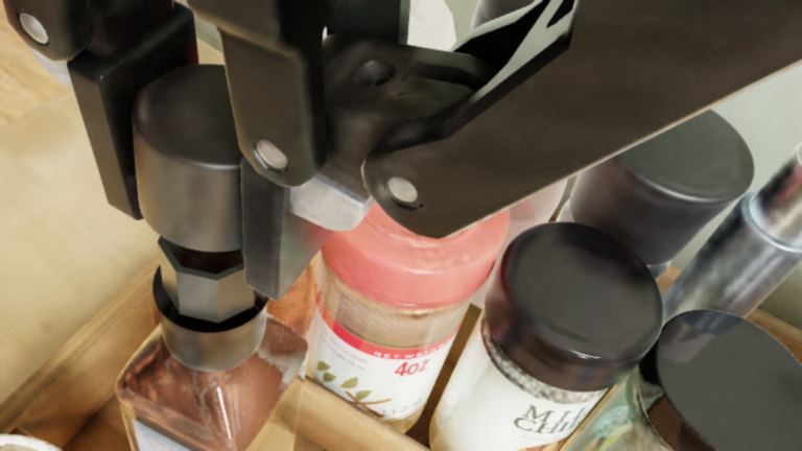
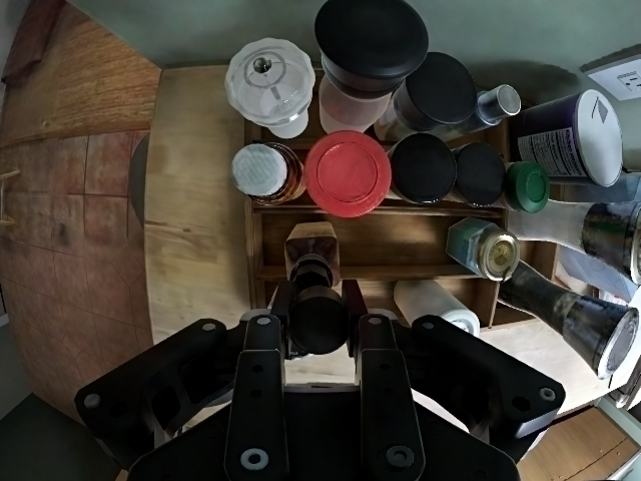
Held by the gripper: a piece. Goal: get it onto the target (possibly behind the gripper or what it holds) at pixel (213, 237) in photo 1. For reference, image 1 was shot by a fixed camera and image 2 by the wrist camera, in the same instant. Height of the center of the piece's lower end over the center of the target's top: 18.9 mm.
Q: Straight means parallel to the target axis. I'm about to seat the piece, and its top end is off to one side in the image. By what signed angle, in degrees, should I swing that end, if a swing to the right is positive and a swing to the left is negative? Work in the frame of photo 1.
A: -4°
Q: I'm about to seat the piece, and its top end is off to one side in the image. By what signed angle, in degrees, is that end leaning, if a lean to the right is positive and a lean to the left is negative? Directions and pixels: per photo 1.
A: 4°
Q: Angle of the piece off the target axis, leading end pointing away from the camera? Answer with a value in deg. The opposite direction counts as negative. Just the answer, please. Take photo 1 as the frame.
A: -4
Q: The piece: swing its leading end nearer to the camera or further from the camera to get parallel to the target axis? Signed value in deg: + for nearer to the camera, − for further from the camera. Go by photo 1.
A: -4
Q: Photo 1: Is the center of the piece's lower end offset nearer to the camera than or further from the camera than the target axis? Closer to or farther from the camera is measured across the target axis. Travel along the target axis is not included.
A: Nearer
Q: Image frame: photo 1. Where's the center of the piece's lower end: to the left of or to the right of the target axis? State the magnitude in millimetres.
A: Right, 0.5 mm
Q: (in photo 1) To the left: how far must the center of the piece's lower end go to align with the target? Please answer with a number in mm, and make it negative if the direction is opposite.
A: 0.5
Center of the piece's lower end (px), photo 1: (214, 198)
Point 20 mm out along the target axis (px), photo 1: (210, 170)
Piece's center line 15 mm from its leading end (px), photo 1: (218, 134)
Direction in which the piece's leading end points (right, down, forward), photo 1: [-0.23, 0.68, 0.70]
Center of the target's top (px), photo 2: (311, 289)
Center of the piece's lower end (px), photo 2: (318, 311)
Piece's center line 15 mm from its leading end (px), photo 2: (318, 323)
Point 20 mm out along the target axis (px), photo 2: (310, 304)
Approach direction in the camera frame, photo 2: [-0.01, -0.18, 0.98]
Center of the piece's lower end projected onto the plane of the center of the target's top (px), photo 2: (318, 296)
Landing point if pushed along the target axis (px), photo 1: (216, 260)
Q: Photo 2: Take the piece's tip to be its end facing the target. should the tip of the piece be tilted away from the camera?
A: no
